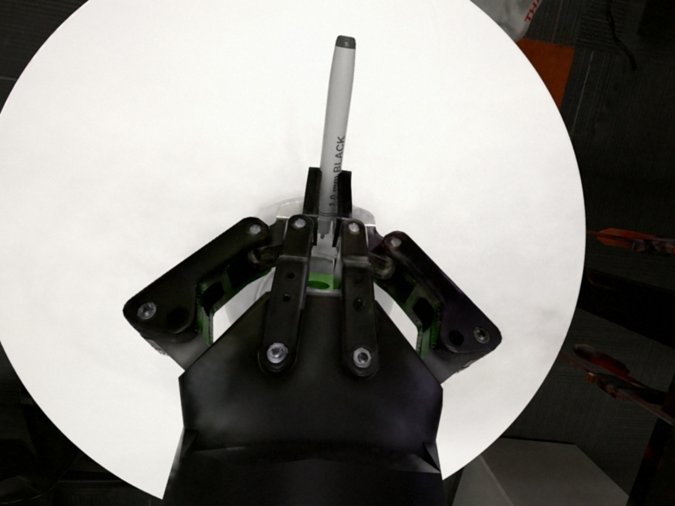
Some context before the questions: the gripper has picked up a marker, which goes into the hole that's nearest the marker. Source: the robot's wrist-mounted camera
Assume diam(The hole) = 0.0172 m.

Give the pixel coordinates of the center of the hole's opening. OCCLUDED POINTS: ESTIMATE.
(316, 284)
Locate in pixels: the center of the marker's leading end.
(322, 238)
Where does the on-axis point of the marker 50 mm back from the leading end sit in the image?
(331, 160)
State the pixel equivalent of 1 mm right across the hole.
1.6
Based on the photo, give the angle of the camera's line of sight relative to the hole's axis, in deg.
72 degrees
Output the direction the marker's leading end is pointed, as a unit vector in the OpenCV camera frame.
[-0.13, 0.78, 0.62]
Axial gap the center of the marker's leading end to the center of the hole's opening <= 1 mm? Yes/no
no
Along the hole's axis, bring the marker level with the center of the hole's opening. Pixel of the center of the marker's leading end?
(316, 284)
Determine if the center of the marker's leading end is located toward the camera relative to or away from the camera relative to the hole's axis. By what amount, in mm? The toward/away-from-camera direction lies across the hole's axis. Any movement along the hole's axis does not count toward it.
away, 0.1 mm
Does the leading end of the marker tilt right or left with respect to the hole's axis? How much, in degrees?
0 degrees
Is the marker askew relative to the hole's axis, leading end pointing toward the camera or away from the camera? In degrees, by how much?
away, 27 degrees
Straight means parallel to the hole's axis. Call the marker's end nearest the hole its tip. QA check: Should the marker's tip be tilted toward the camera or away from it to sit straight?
The tip should be tilted 27° toward the camera.
